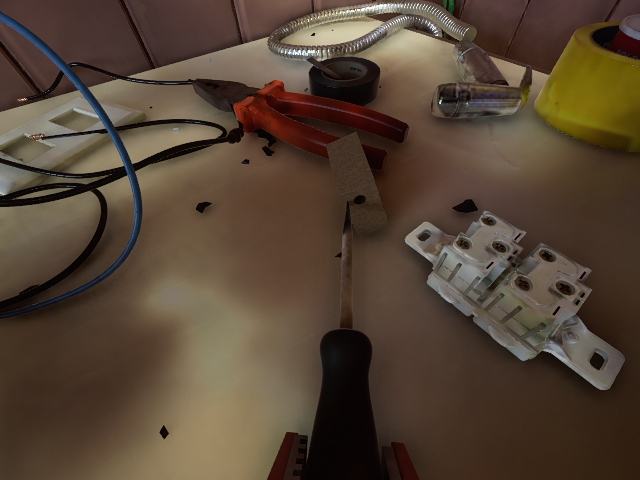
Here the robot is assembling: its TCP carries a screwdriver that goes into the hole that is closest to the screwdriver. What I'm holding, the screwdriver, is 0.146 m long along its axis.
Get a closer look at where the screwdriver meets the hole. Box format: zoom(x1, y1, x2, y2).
zoom(300, 180, 400, 280)
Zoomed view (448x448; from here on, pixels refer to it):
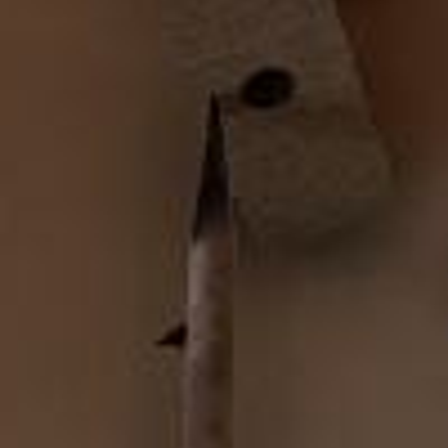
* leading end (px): (215, 103)
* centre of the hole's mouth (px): (268, 88)
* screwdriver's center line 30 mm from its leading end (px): (211, 336)
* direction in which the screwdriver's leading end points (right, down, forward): [0.07, -0.81, 0.58]
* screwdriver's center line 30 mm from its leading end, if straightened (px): (275, 327)
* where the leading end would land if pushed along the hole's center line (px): (214, 98)
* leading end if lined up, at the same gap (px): (269, 93)
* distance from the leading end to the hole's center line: 5.9 mm
